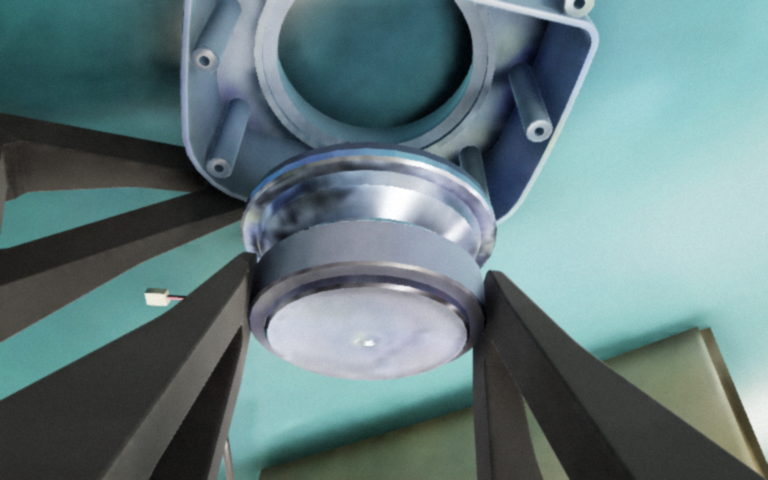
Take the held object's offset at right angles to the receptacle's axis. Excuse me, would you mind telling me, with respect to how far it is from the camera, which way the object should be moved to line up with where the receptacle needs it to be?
Nearer the camera
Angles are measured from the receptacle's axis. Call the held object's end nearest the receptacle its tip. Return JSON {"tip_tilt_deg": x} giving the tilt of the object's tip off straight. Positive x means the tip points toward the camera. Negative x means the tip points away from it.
{"tip_tilt_deg": 12}
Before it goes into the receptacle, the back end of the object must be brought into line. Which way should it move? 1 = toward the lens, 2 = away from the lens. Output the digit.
1
